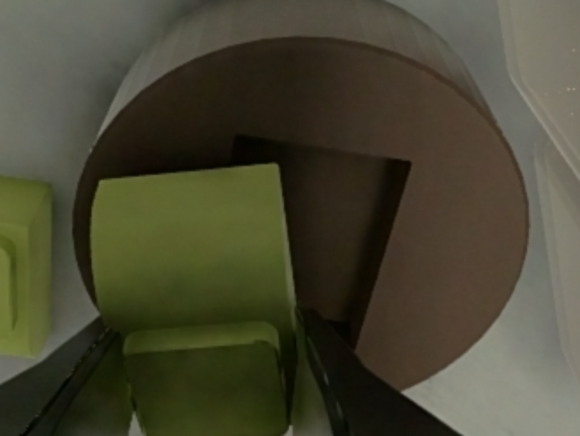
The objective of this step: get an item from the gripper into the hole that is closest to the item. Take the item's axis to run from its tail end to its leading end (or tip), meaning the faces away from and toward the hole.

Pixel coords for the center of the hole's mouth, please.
x=299, y=255
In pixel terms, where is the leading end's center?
x=209, y=272
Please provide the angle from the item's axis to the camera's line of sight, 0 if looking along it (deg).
42
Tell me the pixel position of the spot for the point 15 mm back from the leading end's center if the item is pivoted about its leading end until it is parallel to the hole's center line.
x=202, y=324
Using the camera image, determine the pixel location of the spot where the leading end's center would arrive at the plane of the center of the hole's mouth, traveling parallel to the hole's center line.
x=211, y=260
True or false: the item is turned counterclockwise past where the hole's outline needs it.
True
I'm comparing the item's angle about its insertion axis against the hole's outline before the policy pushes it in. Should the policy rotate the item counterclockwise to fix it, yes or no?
No.
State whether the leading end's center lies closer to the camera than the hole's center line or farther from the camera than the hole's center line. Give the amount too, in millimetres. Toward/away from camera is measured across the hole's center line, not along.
2 mm farther
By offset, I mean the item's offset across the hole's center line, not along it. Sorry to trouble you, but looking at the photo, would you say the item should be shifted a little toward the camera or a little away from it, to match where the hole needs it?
toward
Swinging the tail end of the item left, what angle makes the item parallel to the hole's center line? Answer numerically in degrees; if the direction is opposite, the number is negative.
1
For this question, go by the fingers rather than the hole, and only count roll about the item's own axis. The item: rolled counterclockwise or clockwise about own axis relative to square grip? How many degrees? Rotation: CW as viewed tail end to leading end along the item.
8° counterclockwise
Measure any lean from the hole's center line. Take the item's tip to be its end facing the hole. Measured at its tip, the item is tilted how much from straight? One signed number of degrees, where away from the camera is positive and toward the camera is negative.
-4°
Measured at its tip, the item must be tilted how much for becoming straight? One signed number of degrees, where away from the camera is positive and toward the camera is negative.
+4°
